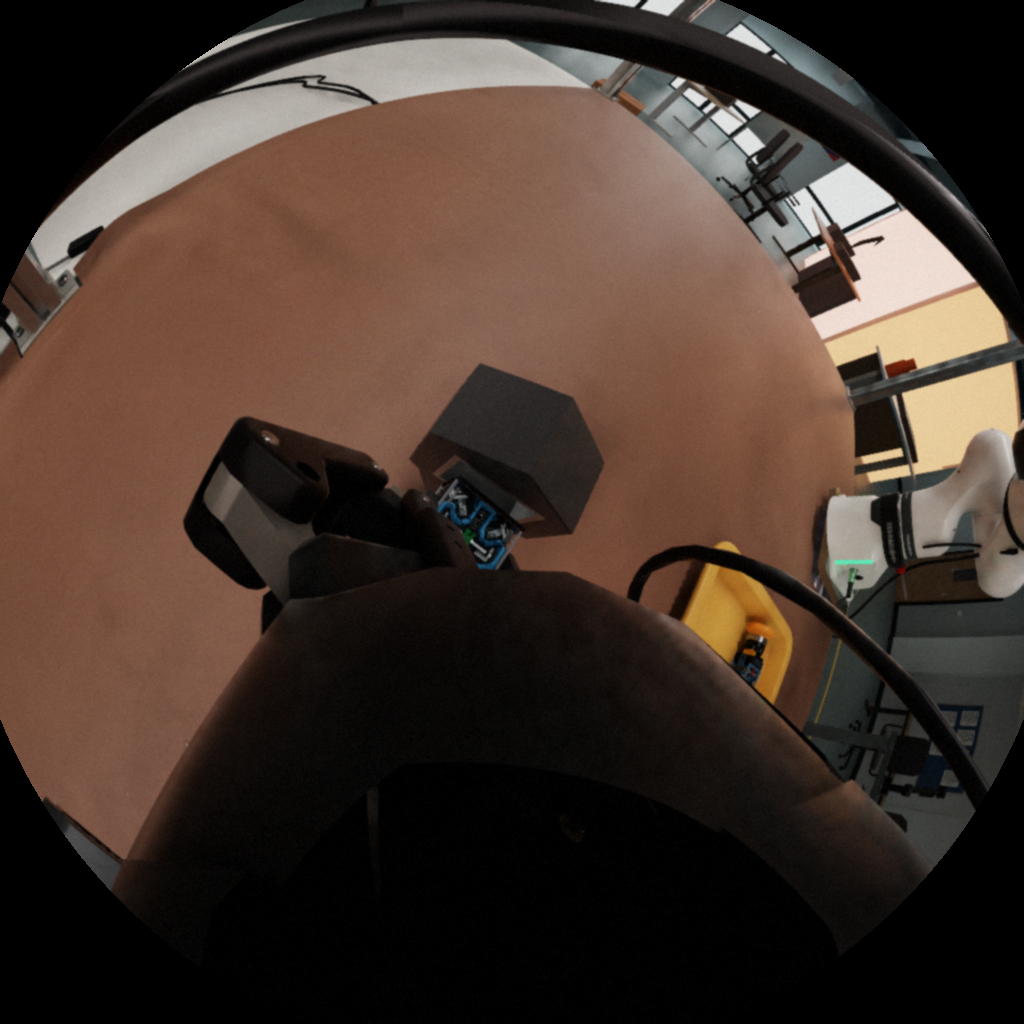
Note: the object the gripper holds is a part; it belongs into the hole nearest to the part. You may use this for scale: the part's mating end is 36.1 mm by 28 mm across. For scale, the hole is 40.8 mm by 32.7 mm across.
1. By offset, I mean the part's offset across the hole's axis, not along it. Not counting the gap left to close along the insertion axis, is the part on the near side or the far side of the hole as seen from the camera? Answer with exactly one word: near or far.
near

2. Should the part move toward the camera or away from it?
away

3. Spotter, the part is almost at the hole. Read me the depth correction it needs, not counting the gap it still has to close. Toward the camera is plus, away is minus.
-3 mm

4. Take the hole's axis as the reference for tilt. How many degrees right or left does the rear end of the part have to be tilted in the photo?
5° right.

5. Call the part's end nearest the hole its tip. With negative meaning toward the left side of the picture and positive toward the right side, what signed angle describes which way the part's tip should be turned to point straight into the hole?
-5°

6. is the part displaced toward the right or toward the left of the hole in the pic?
toward the right

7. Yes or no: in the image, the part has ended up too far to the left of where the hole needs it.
No

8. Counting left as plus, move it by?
1 mm

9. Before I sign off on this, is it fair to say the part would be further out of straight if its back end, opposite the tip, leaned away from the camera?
Yes
